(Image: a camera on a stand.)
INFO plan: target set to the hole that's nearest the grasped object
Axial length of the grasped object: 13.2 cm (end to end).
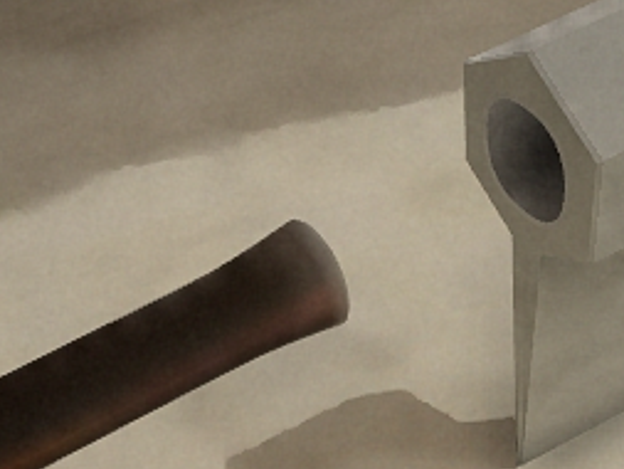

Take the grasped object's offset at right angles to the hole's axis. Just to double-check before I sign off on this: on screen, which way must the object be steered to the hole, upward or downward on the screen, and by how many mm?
Upward, 1.0 mm

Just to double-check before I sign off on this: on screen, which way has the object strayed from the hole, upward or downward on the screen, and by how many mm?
Downward, 1.0 mm

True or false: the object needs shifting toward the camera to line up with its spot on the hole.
False
